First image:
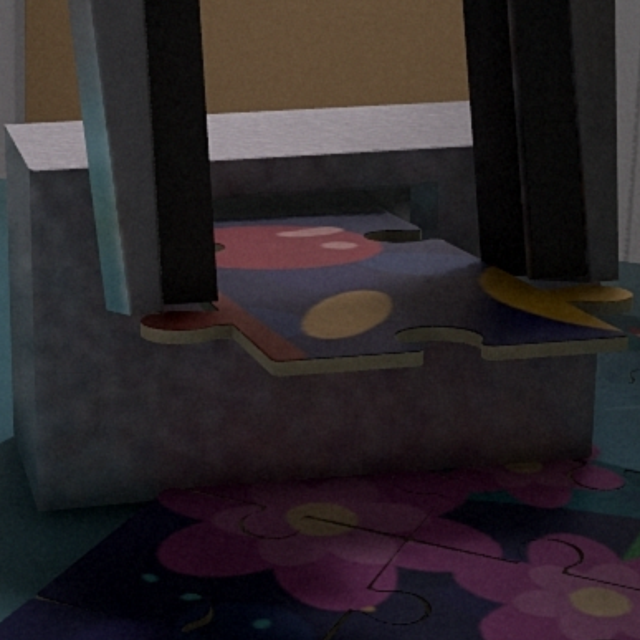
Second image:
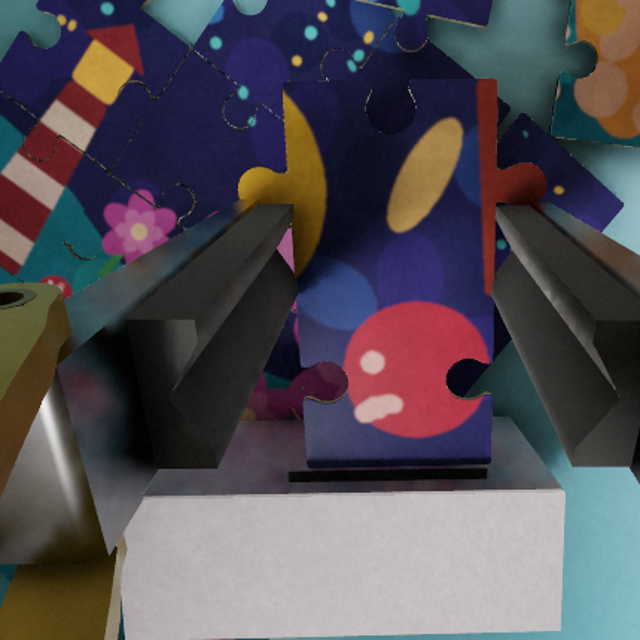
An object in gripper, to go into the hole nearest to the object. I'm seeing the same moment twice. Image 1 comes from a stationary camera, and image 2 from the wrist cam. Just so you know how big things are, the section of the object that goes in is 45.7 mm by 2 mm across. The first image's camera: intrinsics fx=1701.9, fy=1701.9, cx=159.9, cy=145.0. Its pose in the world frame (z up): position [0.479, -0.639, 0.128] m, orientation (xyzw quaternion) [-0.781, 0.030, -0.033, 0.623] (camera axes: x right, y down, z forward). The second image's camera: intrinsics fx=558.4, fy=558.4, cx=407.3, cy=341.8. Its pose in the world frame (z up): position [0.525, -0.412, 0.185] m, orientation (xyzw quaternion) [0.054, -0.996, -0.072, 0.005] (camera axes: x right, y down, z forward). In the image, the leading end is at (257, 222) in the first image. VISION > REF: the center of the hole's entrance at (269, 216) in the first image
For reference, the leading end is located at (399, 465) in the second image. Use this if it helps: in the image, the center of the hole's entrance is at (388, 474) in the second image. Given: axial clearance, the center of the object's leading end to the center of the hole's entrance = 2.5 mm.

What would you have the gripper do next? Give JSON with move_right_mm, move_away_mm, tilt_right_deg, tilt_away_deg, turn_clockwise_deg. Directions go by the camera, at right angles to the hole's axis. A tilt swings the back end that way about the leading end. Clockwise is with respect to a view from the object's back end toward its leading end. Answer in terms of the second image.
{"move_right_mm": -2.8, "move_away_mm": -0.2, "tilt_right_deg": 1, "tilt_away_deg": 5, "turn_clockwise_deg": -1}
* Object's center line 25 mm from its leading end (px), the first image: (300, 251)
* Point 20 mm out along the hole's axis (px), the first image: (302, 248)
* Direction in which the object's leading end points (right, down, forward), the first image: [-0.21, -0.14, 0.97]
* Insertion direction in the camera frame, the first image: [-0.20, -0.22, 0.95]
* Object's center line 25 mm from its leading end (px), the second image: (396, 368)
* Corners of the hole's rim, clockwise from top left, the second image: (288, 471), (487, 467), (492, 478), (282, 482)
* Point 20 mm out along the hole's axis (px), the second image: (386, 396)
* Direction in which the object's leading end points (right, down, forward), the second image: [0.02, 0.97, 0.23]
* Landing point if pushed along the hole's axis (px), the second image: (399, 474)
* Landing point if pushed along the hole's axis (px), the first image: (253, 218)
